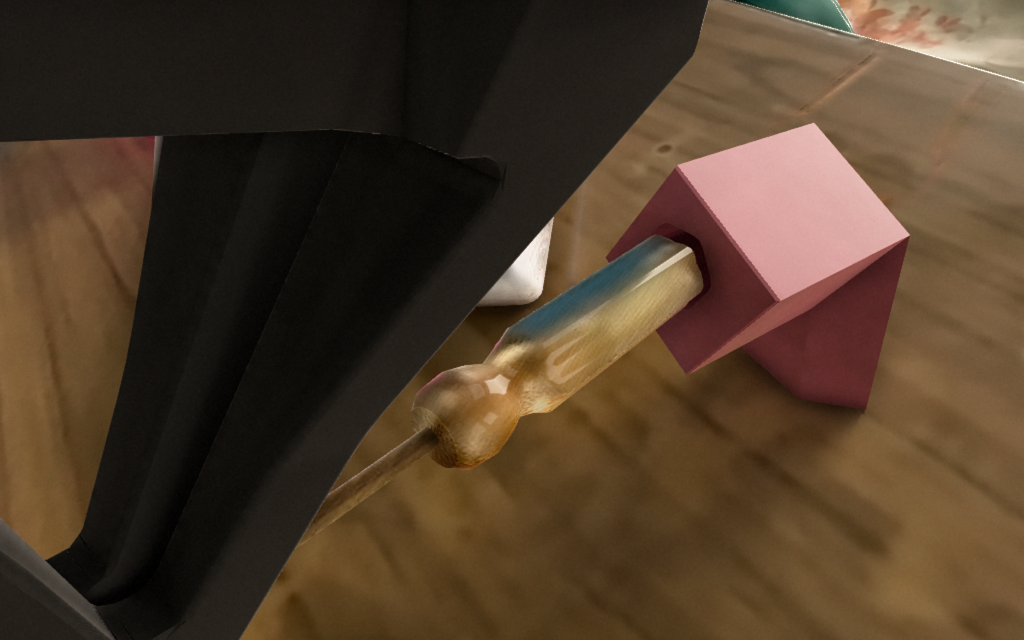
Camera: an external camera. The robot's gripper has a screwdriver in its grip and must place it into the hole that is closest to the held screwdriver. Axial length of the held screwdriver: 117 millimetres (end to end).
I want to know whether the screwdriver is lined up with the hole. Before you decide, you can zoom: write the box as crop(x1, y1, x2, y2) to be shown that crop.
crop(350, 20, 750, 420)
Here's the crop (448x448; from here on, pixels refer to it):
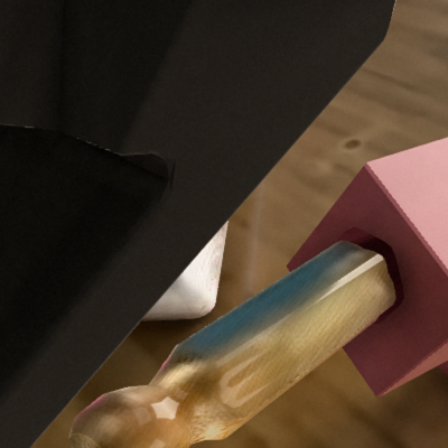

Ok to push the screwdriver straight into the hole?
Not yet. Tilt the screwdriver's rear end 9° toward the top of the picture and 6° to the far side, pivoting on its leading end. Move the screwdriver 2.1 mm to the far side. Then guide it straight in.

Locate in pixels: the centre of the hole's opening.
(364, 275)

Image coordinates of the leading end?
(366, 274)

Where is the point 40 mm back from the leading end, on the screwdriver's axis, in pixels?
(189, 400)

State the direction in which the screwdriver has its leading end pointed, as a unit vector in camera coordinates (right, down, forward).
[0.68, -0.43, 0.59]

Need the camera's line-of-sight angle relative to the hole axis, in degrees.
46°

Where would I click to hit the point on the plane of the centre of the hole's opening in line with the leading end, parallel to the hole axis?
(373, 271)

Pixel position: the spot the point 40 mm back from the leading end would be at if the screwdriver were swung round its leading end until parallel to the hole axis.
(153, 362)
